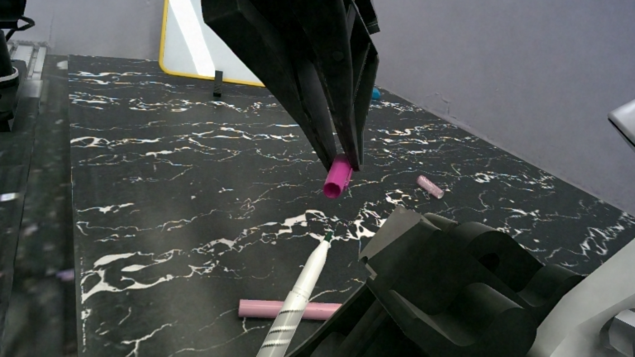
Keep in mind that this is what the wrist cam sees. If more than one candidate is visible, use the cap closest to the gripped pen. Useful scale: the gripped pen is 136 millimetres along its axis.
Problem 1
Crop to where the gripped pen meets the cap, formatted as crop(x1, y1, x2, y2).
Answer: crop(240, 140, 390, 290)
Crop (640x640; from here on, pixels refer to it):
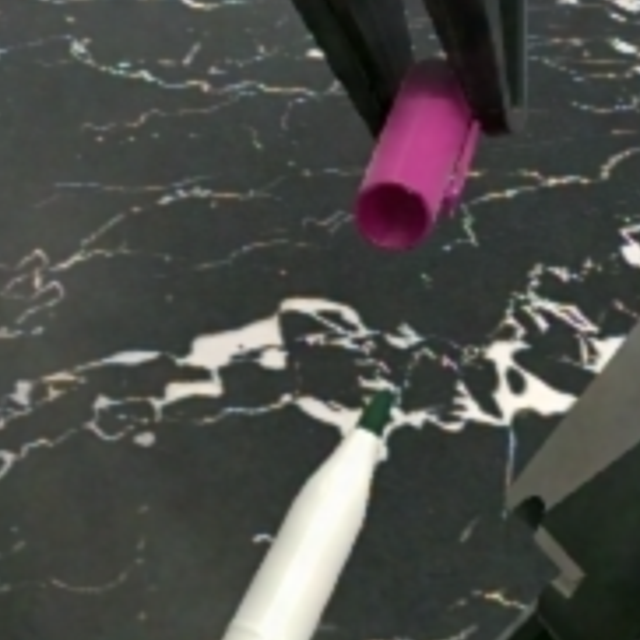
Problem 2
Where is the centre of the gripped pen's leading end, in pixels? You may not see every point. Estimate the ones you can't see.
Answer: [389, 388]
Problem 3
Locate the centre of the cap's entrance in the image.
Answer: [392, 216]
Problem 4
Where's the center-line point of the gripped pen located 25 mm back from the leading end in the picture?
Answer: [298, 574]
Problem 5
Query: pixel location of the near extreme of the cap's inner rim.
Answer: [402, 187]
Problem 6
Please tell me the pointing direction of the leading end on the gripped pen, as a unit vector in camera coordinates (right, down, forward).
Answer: [0.43, -0.75, 0.50]
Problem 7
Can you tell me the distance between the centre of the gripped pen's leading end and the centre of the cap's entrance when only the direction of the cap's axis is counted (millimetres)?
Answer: 25 mm
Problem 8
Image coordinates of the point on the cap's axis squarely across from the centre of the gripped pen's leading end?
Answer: [354, 318]
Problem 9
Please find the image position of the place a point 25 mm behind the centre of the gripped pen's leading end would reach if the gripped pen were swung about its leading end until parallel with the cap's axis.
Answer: [345, 529]
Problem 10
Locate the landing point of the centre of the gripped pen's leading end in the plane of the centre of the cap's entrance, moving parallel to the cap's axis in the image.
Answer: [422, 281]
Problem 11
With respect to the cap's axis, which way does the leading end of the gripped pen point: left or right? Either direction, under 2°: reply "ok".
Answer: right
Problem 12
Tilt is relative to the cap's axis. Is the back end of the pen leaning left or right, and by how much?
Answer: Left, 7°
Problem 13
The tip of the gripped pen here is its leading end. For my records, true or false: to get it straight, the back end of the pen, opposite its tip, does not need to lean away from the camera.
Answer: True
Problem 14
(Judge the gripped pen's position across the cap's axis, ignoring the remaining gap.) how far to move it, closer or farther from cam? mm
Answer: closer, 8 mm
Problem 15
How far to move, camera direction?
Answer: 8 mm toward the camera.
